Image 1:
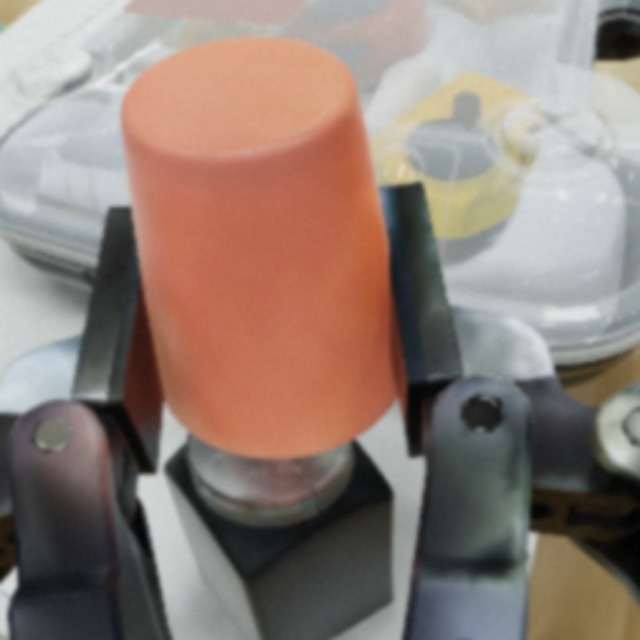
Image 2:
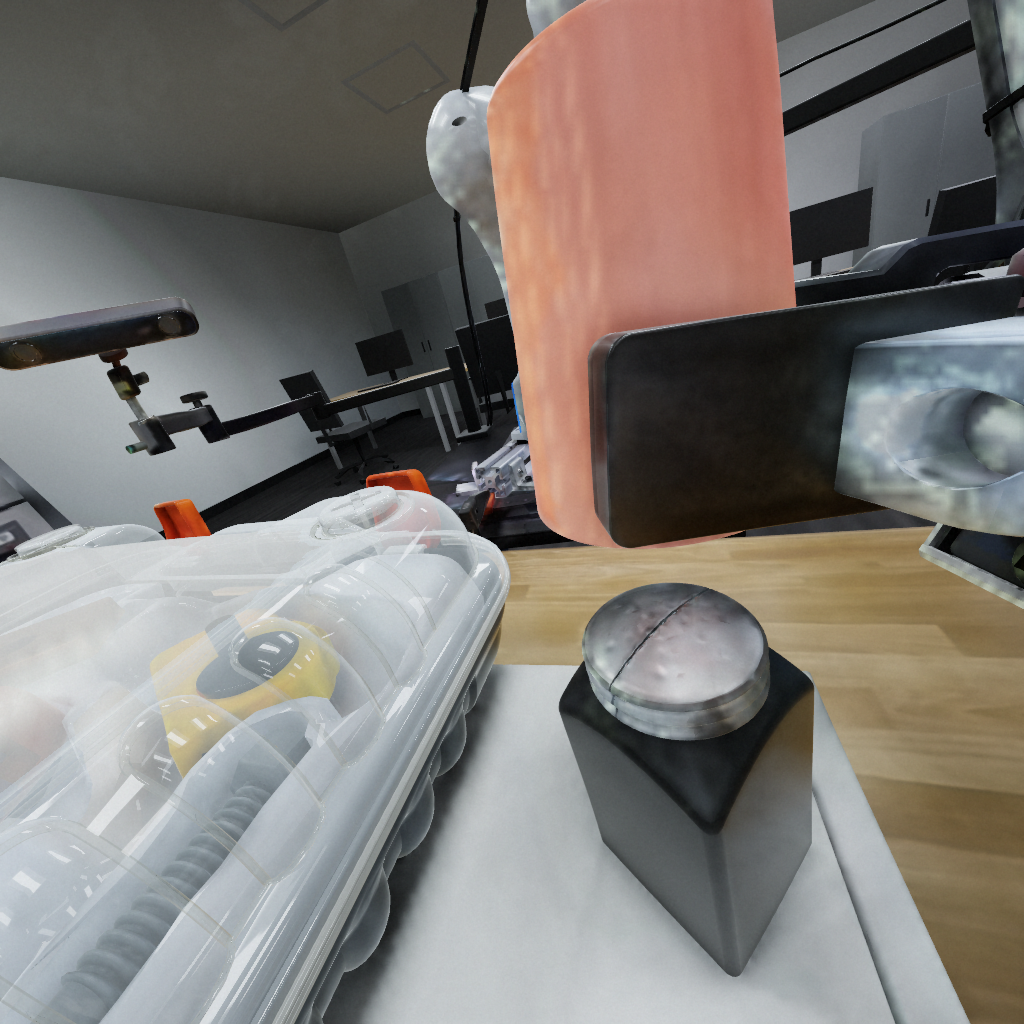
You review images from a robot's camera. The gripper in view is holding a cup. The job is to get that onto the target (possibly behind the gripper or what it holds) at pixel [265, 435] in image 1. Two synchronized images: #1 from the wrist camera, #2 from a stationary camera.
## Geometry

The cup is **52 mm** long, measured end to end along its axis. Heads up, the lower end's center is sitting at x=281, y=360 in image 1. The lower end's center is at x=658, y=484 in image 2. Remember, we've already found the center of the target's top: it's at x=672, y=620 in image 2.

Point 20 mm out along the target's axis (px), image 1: x=253, y=368
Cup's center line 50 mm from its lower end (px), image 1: x=237, y=100
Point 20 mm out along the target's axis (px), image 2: x=661, y=520
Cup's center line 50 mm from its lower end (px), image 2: x=615, y=88
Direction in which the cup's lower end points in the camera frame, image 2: [0.25, 0.87, 0.42]
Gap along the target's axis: 23.9 mm
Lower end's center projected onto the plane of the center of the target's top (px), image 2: x=671, y=600
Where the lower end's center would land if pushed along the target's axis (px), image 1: x=293, y=442

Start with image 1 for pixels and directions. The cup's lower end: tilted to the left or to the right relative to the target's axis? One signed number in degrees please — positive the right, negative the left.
1

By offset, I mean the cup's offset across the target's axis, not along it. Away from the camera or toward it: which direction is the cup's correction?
Away from the camera.

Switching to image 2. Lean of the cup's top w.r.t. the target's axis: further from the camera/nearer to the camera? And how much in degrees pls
Nearer, 1 degree
